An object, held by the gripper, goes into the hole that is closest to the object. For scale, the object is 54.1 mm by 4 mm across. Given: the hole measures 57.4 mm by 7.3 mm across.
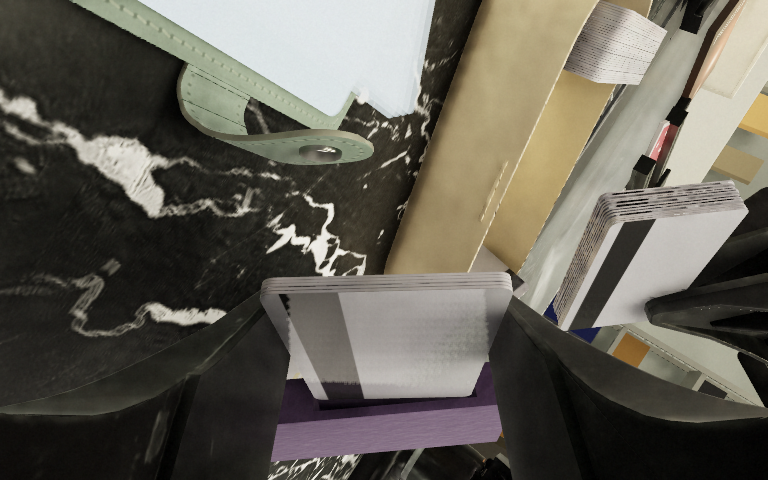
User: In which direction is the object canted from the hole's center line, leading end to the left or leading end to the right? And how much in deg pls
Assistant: 0 degrees
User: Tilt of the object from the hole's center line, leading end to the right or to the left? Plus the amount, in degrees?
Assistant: 0 degrees
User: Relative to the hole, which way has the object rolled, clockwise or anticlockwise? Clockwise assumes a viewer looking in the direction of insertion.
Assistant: Clockwise
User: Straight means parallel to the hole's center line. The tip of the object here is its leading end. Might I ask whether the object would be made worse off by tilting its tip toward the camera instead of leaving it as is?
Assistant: No
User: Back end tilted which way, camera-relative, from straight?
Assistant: Toward the camera.
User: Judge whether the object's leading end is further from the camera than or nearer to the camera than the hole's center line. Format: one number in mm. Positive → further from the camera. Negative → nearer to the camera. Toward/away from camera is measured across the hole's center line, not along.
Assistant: 0
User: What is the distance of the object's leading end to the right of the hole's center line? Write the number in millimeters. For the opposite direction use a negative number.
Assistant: -1
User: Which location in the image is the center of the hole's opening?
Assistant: [394, 393]
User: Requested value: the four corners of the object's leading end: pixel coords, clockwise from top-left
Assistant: [317, 388], [467, 385], [468, 396], [317, 400]
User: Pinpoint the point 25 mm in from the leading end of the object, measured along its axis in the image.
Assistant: [391, 370]
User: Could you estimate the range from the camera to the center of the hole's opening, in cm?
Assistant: 19.2 cm
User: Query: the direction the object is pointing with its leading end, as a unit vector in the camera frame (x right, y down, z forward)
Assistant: [0.03, 0.52, 0.85]
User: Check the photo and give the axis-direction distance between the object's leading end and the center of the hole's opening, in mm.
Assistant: 2 mm
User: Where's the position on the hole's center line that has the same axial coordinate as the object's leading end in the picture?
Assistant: [394, 392]
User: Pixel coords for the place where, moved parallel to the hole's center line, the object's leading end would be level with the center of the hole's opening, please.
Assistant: [392, 394]
